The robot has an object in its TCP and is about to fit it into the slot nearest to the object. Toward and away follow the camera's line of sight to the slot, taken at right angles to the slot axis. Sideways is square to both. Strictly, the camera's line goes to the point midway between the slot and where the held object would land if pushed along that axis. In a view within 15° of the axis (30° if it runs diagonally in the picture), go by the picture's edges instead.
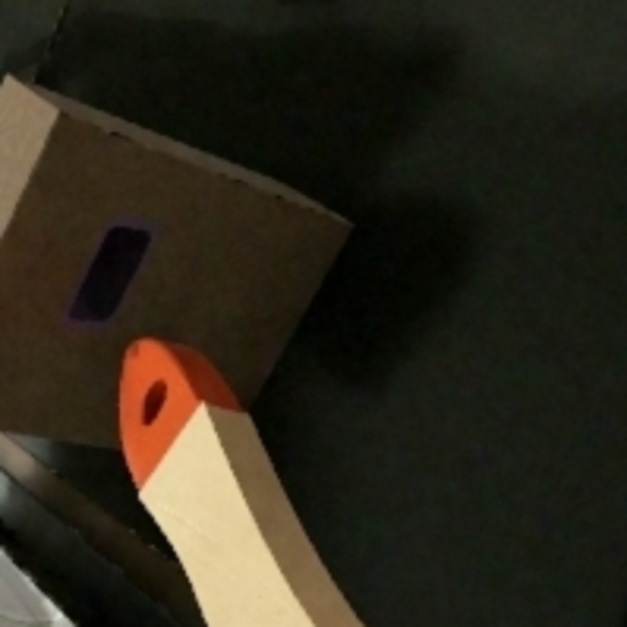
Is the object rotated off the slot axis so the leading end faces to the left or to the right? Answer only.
Right
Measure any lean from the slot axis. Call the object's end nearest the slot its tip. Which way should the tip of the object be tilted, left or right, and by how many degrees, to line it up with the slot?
Left, 10.5 degrees
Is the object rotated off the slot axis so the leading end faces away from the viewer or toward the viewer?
Away
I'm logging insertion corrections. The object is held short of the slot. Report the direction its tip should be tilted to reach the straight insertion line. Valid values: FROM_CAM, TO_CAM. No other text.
TO_CAM
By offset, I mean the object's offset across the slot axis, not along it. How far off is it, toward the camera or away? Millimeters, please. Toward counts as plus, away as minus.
-4.6 mm
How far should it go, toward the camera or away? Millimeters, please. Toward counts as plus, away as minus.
+4.6 mm
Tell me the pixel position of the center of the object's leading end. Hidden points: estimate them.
[144, 350]
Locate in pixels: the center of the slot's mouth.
[110, 275]
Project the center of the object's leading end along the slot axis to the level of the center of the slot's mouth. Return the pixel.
[102, 305]
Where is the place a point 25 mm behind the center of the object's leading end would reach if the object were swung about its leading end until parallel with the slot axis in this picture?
[213, 421]
